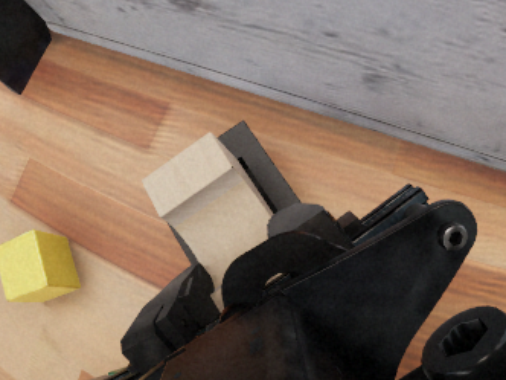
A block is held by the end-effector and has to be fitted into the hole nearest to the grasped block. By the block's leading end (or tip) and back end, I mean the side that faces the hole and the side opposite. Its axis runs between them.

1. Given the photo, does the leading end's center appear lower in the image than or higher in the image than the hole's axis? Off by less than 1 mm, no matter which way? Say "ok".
ok
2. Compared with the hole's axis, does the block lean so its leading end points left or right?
Right
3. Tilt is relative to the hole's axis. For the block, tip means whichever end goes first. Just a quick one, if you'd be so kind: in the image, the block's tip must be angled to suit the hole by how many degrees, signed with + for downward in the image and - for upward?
-3°
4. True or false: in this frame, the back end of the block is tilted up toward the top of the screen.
True
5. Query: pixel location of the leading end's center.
(246, 244)
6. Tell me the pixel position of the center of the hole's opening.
(250, 246)
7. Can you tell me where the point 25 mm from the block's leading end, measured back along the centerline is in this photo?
(223, 233)
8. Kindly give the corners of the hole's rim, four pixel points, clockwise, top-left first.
(173, 201), (241, 156), (335, 291), (261, 340)
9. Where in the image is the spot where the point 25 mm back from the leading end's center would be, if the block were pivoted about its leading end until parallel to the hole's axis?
(230, 237)
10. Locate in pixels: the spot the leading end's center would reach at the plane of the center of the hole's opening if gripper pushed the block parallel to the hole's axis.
(249, 245)
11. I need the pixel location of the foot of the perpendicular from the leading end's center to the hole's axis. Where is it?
(246, 245)
